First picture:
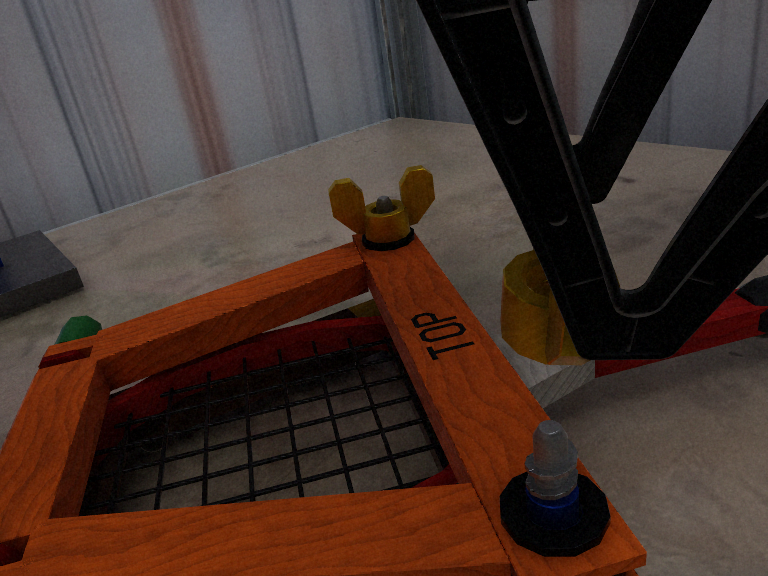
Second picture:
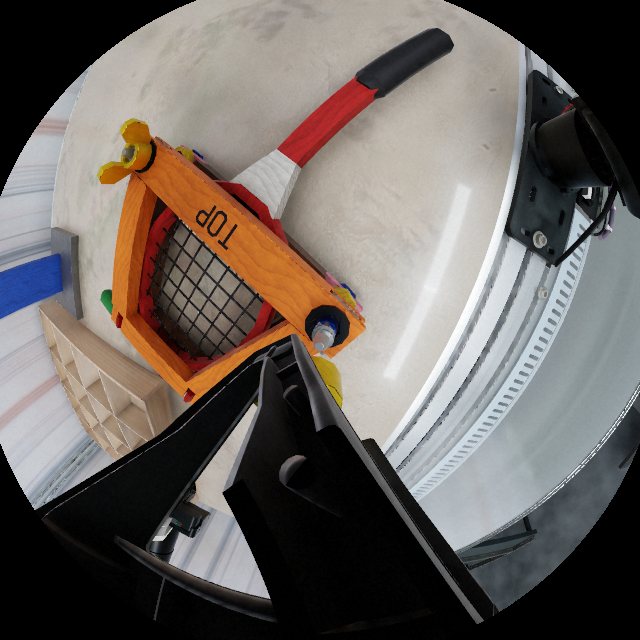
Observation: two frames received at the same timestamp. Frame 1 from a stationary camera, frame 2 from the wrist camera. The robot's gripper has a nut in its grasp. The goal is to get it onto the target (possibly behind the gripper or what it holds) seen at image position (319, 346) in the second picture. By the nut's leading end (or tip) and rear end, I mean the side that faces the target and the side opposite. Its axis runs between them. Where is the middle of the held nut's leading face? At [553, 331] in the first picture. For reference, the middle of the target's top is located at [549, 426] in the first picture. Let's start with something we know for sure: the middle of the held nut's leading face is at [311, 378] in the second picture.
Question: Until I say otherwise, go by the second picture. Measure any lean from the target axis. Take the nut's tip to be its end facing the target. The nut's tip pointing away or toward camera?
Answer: toward

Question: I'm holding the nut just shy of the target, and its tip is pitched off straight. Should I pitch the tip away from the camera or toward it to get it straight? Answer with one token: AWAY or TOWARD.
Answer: AWAY

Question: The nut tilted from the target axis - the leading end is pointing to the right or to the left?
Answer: left
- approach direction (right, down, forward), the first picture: [0.15, 0.88, 0.44]
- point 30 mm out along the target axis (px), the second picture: [305, 383]
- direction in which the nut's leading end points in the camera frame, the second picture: [0.02, -0.43, 0.90]
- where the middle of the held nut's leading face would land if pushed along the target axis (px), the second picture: [322, 347]
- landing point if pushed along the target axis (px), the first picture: [557, 429]

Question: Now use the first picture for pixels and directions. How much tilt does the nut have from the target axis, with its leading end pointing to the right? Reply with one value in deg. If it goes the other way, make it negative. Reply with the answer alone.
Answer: -6

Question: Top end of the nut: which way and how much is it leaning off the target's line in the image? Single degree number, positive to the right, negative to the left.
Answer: 6°

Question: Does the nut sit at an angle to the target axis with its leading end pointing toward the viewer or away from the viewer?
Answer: away

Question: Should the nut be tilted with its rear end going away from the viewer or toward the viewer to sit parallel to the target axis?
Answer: away
